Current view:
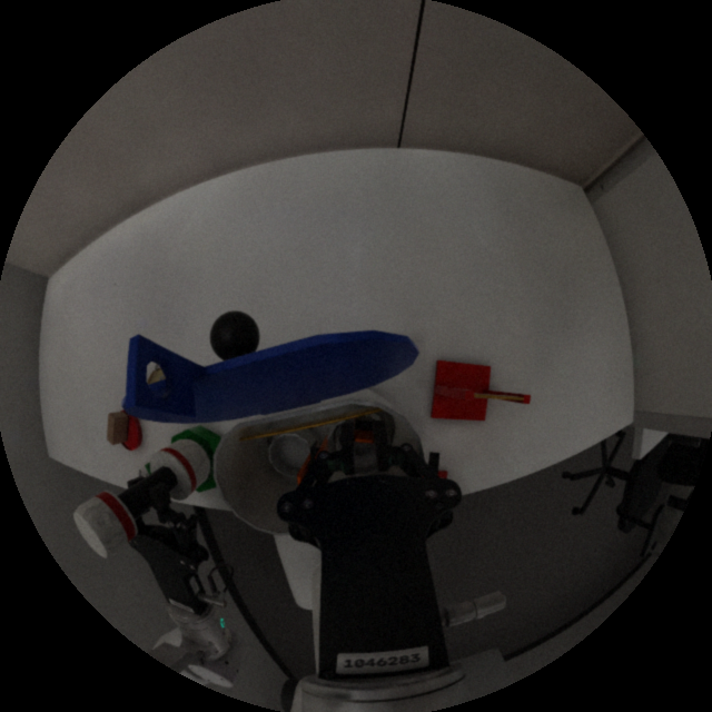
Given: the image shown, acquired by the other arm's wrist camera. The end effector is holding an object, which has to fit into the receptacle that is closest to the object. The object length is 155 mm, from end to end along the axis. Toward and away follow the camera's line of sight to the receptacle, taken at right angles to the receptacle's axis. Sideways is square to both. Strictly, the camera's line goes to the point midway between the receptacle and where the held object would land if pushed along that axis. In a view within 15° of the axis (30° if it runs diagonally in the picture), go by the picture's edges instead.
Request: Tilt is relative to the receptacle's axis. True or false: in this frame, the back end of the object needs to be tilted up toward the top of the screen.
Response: True
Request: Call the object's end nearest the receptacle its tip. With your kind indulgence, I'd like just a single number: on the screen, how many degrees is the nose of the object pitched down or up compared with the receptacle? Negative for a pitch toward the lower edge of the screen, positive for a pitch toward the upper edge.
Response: +6°
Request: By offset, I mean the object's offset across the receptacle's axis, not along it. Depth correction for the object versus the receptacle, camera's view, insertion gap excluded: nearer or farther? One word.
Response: farther
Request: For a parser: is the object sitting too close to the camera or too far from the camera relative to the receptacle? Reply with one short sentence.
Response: It is too close to the camera.
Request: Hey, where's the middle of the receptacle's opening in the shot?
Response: [192, 462]
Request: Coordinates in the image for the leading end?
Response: [192, 459]
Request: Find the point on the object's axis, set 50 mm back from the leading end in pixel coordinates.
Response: [166, 478]
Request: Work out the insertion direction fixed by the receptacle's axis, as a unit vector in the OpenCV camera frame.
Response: [0.01, 0.07, 1.00]
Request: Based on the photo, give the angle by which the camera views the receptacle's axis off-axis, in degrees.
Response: 43°
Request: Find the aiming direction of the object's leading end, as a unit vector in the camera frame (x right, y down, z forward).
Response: [-0.03, -0.03, 1.00]
